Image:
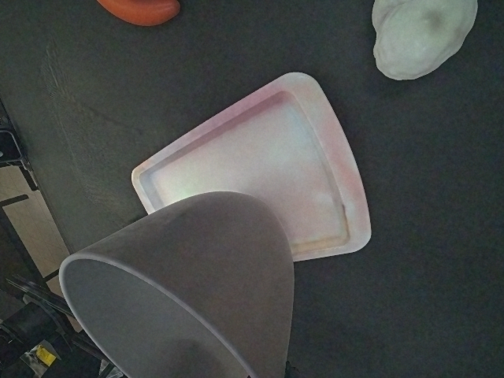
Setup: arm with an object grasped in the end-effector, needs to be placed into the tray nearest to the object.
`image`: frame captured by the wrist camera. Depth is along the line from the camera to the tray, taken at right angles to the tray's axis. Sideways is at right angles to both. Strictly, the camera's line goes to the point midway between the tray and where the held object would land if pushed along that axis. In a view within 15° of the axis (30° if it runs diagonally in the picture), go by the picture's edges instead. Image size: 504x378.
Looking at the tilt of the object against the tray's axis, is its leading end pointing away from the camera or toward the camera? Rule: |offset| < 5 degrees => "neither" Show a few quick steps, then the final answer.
If it were straight, the object would be seen about 42° from end-on
It's seen about 43° from end-on
Its rear end leans 43 - 42 = 1° away from the camera, so its leading end points toward the camera
Answer: neither
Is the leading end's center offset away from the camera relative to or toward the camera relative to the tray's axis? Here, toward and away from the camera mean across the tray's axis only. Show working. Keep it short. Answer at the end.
Leading end at (243, 229), tray at (228, 205)
Gap along the axis ≈ 4.1 mm
Pushed straight in, it lands at (245, 226)
Its miss has a component of 5.5 px away from the camera
Scale that way ≈ 0.8 px/mm
Offset = 5.5 / 0.8 = 6.9 mm
Answer: Away
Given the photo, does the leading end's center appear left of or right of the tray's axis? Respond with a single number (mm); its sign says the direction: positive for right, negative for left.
+26.3
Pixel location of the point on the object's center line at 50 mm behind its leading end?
(216, 266)
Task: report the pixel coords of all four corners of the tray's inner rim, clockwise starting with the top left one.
(134, 177), (296, 80), (359, 244), (192, 269)
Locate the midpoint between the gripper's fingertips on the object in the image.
(281, 363)
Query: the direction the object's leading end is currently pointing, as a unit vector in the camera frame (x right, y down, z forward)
[0.37, -0.38, 0.85]
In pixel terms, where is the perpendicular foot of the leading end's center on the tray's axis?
(226, 207)
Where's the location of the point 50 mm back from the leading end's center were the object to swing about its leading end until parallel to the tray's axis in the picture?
(218, 266)
